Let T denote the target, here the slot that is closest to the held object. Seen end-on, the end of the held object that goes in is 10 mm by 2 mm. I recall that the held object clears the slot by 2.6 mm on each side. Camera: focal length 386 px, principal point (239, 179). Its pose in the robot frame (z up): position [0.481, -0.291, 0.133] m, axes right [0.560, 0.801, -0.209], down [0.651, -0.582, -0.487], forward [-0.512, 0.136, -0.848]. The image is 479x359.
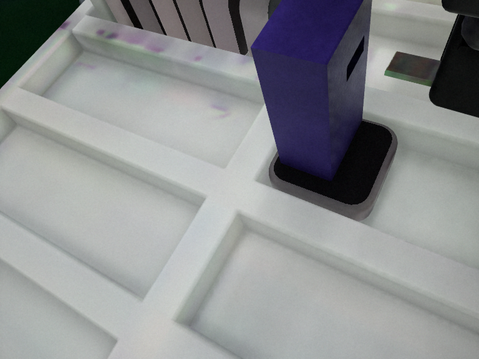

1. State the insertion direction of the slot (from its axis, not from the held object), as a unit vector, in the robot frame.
[-0.90, -0.43, 0.00]
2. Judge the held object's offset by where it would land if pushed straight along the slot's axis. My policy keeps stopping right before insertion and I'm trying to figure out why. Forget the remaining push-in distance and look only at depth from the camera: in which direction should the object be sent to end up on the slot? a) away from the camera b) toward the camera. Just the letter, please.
a
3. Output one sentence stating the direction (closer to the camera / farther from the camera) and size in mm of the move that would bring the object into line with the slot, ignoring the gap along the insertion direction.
Move it 2.9 mm farther from the camera.
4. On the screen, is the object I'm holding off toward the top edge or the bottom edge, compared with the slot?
top
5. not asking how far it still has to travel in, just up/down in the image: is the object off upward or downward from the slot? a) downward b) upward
b
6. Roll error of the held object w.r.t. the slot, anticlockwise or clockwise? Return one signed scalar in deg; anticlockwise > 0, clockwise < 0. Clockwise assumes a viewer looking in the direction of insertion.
-7
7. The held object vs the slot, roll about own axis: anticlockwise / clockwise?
clockwise
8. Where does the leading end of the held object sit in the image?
(390, 62)
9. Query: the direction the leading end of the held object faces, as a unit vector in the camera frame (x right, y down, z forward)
[-0.84, -0.36, 0.41]
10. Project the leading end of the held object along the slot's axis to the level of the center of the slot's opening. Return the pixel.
(354, 55)
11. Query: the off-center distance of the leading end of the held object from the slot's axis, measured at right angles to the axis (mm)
3.1 mm
